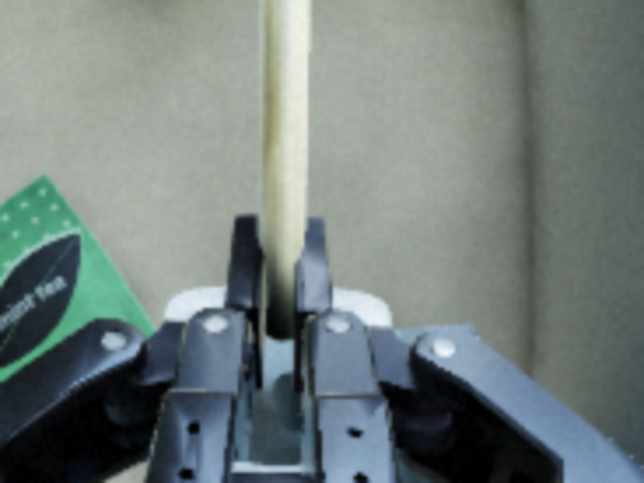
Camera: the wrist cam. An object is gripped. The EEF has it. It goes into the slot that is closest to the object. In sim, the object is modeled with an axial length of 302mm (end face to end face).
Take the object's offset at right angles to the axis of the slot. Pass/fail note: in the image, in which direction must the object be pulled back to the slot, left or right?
Right

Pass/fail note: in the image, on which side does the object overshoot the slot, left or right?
Left

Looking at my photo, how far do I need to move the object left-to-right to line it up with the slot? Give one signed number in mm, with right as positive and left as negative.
+2 mm

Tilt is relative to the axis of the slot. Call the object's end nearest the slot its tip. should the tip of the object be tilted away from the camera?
yes

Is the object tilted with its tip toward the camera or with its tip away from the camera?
It's tilted 8° with its tip toward the camera.

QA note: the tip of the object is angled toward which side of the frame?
Left

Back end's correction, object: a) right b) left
b

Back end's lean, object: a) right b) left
a
